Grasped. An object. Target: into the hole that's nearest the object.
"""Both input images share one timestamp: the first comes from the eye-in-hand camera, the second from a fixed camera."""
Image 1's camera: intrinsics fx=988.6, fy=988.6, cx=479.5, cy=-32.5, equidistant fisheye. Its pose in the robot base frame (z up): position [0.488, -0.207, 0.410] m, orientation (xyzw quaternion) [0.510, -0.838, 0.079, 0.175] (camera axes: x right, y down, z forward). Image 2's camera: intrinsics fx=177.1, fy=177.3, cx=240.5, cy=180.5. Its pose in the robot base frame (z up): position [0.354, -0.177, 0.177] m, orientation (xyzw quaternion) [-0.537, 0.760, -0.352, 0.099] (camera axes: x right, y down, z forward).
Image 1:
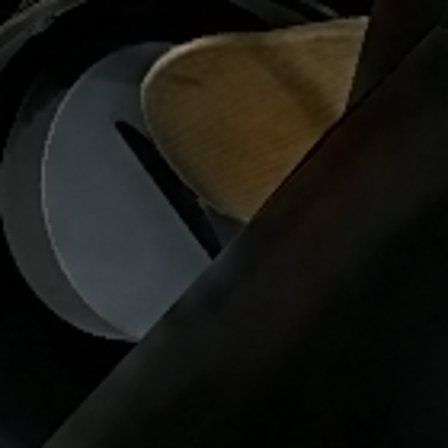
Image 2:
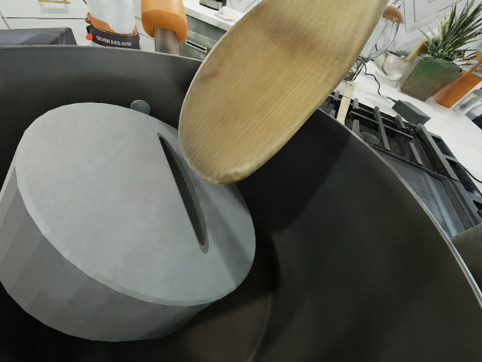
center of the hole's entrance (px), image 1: (177, 192)
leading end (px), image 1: (177, 166)
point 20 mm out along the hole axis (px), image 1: (216, 187)
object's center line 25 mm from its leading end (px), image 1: (224, 146)
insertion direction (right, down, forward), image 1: [-0.79, 0.23, 0.57]
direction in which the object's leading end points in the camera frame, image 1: [-0.75, 0.36, 0.55]
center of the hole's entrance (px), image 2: (184, 182)
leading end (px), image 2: (189, 163)
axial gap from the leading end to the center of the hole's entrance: 5.3 mm
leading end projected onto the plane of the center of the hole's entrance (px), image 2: (183, 170)
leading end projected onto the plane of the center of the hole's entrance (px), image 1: (167, 167)
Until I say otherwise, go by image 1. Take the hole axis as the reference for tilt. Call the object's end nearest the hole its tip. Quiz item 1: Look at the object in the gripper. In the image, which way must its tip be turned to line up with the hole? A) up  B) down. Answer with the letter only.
A
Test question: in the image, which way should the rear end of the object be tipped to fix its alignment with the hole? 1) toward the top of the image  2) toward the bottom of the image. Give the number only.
2
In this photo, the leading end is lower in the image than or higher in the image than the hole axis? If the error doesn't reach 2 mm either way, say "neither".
higher
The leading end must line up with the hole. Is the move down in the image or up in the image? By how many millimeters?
7.8 mm down
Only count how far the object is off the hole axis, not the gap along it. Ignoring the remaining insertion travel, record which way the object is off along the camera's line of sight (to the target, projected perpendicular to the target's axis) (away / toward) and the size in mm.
Toward, 2.1 mm
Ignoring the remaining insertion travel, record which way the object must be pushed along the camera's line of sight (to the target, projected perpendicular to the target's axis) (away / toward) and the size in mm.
Away, 2.1 mm
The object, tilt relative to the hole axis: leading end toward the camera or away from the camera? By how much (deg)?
0.7° away
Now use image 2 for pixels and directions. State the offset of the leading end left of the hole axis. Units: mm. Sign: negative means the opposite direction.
3.9
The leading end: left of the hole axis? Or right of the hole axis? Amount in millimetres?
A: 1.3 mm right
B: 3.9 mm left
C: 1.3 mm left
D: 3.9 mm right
B
